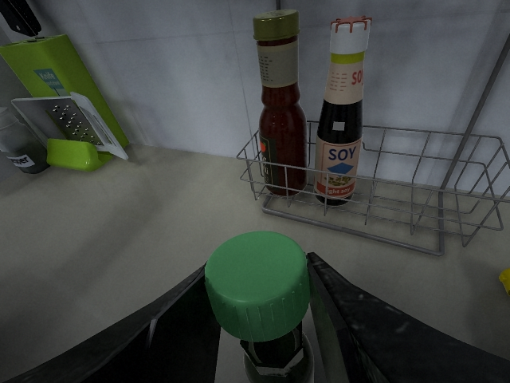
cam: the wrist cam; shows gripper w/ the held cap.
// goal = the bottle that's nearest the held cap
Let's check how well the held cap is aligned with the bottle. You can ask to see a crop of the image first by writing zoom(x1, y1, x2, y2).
zoom(150, 193, 340, 383)
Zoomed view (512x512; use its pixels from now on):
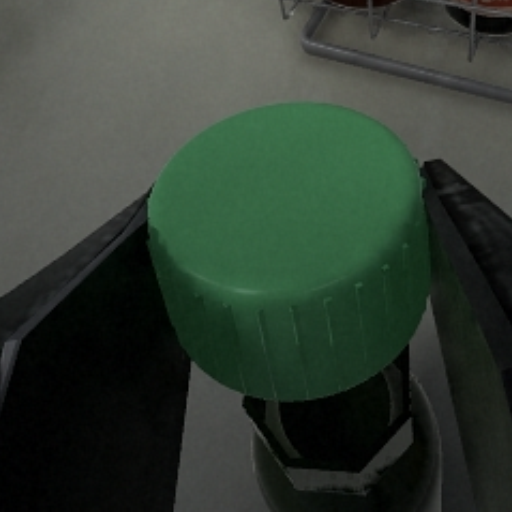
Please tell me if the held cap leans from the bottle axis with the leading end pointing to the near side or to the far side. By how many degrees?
Near side, 15 degrees
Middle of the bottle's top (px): x=327, y=372
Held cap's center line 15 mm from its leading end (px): x=284, y=195
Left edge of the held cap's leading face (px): x=169, y=309
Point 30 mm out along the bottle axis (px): x=307, y=297
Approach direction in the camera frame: [0.14, 0.73, 0.66]
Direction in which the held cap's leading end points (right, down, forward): [0.13, 0.89, 0.44]
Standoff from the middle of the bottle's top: 36.9 mm
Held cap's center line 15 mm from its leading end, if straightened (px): x=283, y=221
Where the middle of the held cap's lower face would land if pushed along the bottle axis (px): x=324, y=372
